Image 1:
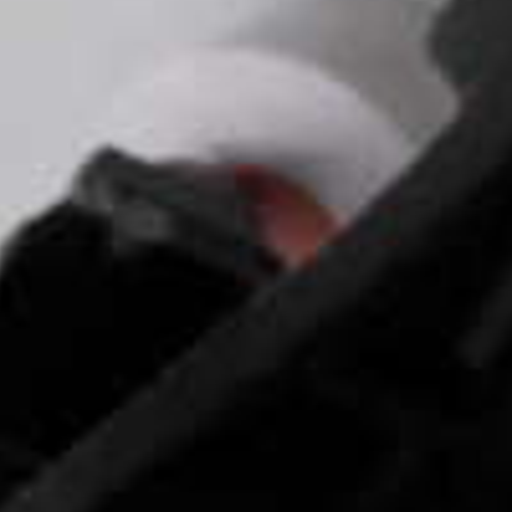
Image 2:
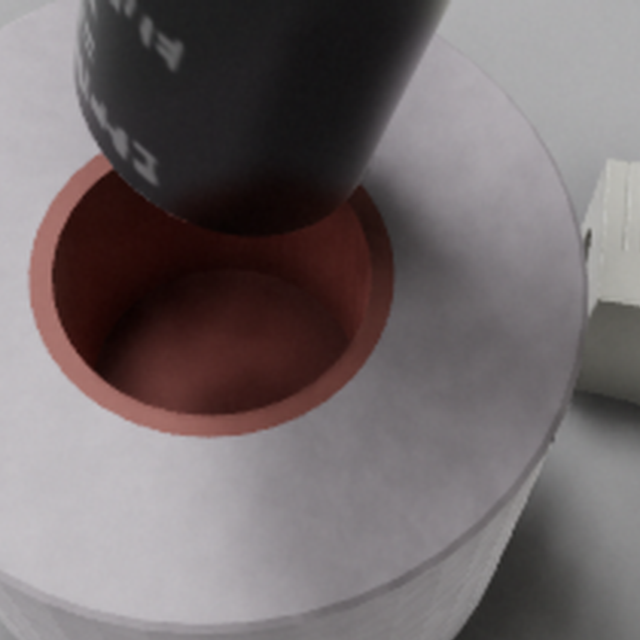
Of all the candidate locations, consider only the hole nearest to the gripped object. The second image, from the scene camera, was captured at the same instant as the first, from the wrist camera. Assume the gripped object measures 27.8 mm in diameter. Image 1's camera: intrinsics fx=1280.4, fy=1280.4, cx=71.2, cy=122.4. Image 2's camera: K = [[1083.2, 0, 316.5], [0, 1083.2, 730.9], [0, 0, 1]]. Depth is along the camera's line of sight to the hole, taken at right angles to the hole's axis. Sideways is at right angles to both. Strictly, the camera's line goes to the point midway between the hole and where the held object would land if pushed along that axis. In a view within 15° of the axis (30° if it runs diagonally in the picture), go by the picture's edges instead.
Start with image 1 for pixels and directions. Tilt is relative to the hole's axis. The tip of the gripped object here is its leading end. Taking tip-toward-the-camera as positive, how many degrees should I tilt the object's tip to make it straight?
16.4 degrees

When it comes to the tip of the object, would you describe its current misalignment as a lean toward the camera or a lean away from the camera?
Away

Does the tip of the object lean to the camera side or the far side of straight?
It leans to the far side, by 16.4°.

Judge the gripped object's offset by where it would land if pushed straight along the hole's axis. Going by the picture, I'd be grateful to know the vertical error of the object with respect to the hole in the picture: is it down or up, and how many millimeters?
Up, 9.7 mm
